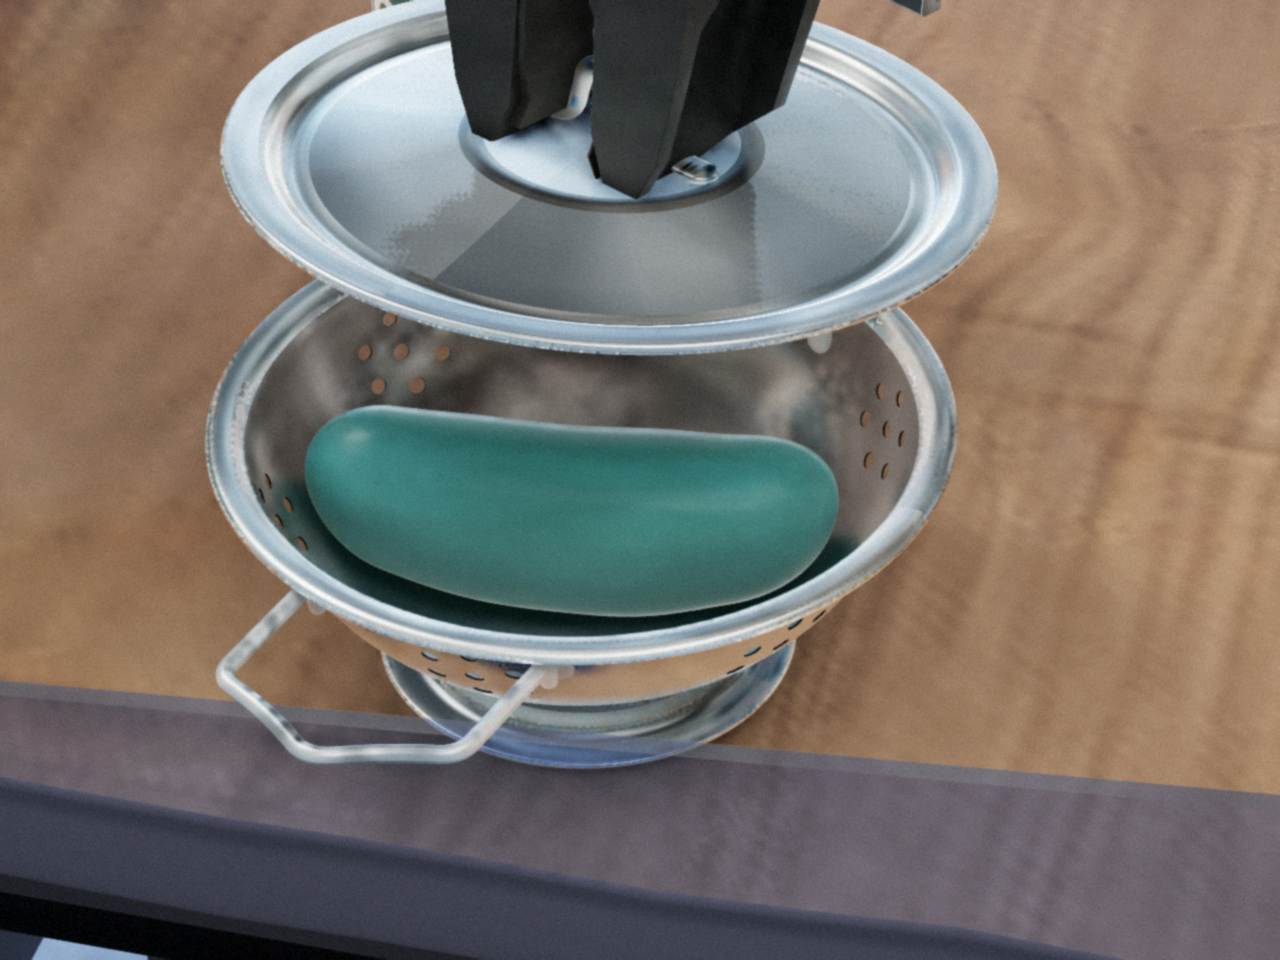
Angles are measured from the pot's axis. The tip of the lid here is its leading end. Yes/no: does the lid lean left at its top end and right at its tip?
no

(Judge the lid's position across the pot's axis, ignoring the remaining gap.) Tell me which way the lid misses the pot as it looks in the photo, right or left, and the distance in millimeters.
Right, 4.6 millimeters

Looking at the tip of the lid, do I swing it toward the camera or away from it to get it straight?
Away

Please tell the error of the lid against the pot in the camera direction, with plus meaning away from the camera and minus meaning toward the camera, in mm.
+6.5 mm

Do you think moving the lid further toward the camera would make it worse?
No

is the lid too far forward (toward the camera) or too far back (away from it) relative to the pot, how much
too far back, 6.5 mm
